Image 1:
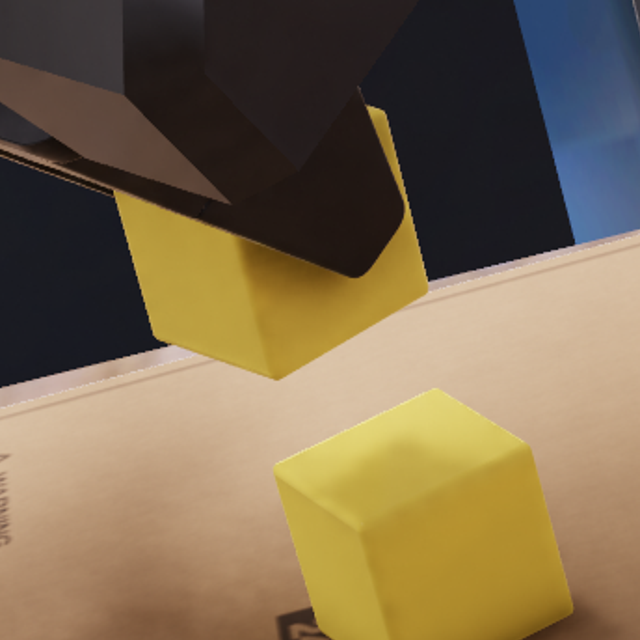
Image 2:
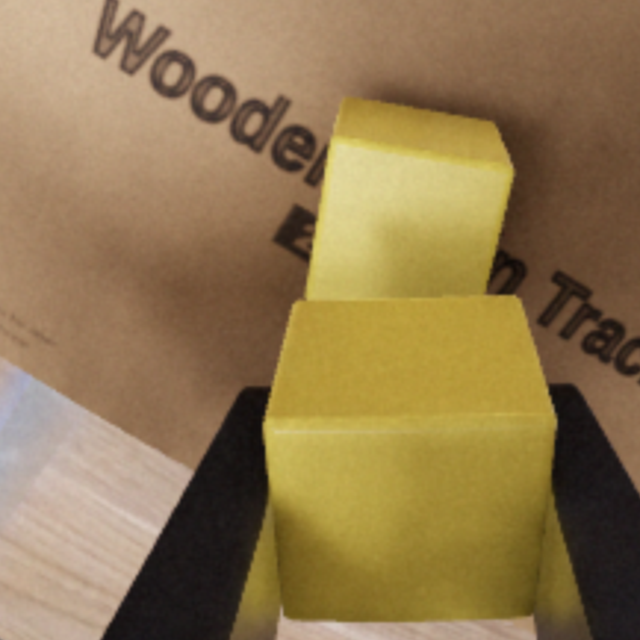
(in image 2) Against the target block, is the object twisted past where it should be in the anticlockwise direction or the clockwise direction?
anticlockwise
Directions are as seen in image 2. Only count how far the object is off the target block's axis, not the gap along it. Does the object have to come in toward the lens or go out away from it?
in
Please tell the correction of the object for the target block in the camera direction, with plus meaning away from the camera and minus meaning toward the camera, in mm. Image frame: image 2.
-10 mm
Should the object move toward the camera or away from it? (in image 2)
toward
